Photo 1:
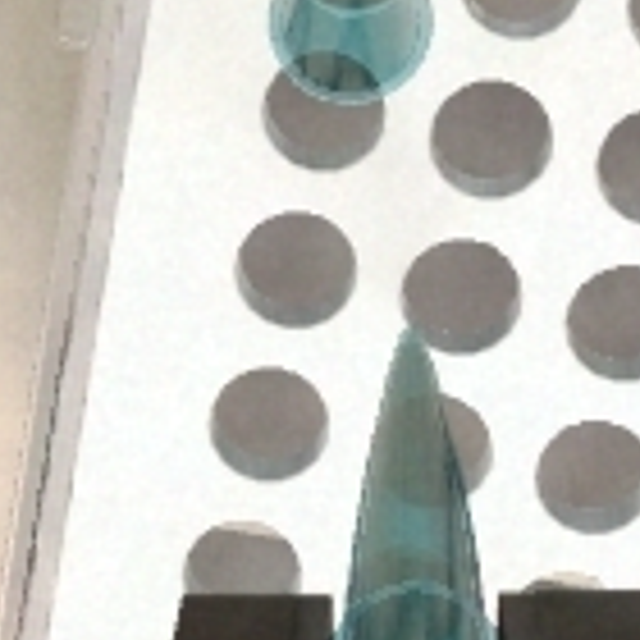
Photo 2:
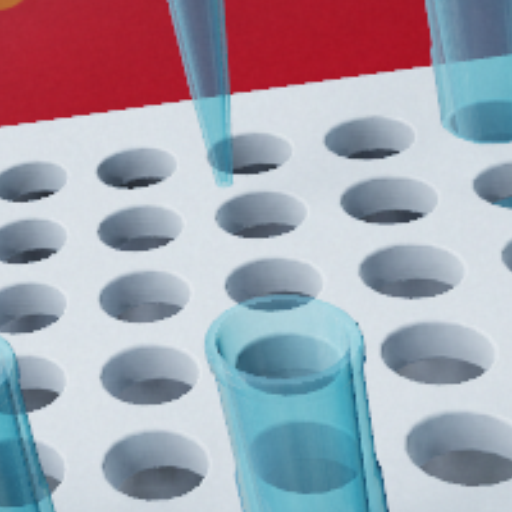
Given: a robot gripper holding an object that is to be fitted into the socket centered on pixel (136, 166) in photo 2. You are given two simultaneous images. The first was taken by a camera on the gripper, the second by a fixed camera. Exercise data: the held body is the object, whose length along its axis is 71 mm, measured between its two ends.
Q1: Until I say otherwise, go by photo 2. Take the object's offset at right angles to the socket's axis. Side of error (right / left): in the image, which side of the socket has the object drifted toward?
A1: Right
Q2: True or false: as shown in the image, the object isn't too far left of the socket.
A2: True
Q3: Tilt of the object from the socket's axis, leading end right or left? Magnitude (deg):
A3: left, 2°
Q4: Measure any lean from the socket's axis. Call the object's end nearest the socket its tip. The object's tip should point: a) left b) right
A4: b
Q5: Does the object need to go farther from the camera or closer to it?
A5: Farther from the camera, by 8.2 mm.
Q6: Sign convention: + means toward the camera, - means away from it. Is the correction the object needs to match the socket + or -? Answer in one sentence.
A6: The correction is -.
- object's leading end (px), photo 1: [411, 337]
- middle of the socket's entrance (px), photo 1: [269, 424]
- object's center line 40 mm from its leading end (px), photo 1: [414, 570]
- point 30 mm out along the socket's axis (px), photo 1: [253, 622]
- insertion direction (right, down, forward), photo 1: [0.00, -0.24, 0.97]
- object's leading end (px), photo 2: [224, 184]
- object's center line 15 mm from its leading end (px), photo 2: [202, 42]
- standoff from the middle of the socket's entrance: 1.8 mm
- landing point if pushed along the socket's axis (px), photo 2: [227, 199]
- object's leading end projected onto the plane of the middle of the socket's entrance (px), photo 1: [411, 328]
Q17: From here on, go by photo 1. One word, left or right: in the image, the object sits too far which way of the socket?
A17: right
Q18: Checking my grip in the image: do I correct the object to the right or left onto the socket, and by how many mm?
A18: Left, 8.9 mm
